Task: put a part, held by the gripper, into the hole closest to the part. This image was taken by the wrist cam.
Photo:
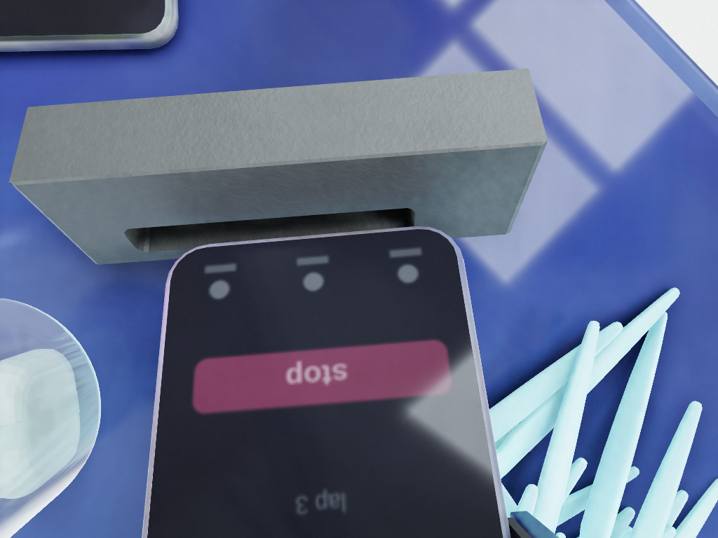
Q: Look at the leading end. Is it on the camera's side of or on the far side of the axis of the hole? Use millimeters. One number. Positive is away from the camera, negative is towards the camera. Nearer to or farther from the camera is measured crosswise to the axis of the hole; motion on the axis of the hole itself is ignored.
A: -7.4

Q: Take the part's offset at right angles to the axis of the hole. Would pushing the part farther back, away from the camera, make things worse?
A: No

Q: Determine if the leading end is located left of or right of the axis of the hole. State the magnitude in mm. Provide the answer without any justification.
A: Right, 11.6 mm

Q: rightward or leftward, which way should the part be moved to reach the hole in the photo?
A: leftward

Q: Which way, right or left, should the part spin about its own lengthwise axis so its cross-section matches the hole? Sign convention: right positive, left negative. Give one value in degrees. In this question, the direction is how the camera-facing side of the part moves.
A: 1

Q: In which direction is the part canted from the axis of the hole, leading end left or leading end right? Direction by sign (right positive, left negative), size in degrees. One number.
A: 0

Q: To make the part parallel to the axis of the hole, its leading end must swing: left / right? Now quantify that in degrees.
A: 0°

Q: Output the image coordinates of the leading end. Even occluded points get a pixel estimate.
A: [314, 240]

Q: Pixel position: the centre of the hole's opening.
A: [272, 230]

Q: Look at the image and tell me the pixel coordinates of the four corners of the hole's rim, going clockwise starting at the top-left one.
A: [119, 229], [415, 207], [413, 232], [139, 252]

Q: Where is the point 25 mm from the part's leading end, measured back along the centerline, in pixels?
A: [317, 326]

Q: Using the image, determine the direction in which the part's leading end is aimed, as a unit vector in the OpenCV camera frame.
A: [-0.07, -0.89, 0.44]

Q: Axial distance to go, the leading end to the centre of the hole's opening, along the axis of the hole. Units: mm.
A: 7.3 mm

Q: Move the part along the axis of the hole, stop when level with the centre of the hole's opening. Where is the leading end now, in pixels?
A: [313, 217]

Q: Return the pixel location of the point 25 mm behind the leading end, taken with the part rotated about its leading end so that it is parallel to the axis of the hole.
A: [316, 326]

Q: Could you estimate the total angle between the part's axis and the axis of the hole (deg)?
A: 1°
